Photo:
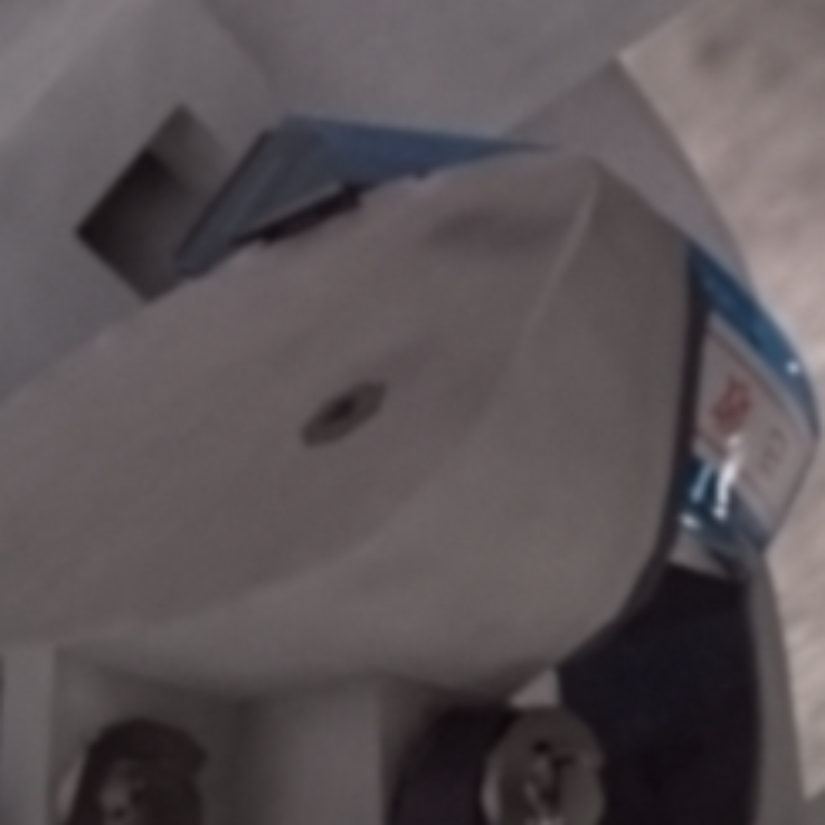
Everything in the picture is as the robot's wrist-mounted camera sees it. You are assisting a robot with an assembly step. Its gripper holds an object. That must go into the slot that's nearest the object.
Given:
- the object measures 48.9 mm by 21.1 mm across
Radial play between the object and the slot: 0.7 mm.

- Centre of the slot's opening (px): (253, 289)
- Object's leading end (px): (357, 311)
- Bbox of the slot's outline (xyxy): [71, 100, 406, 454]
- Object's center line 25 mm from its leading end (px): (489, 347)
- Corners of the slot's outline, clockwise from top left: (181, 100), (406, 331), (323, 454), (71, 232)
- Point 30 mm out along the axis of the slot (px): (386, 323)
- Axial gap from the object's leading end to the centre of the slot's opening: 24.6 mm
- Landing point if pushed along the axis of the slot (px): (252, 284)
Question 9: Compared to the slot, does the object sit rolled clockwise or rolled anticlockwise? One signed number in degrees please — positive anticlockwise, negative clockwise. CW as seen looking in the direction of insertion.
+4
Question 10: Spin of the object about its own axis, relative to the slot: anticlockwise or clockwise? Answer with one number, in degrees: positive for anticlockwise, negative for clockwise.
+4
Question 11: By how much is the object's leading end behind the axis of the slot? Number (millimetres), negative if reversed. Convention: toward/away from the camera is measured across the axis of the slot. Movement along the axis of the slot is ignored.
-0.4
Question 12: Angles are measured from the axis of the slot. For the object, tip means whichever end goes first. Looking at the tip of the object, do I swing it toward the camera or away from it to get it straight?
Toward
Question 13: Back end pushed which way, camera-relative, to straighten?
Away from the camera.
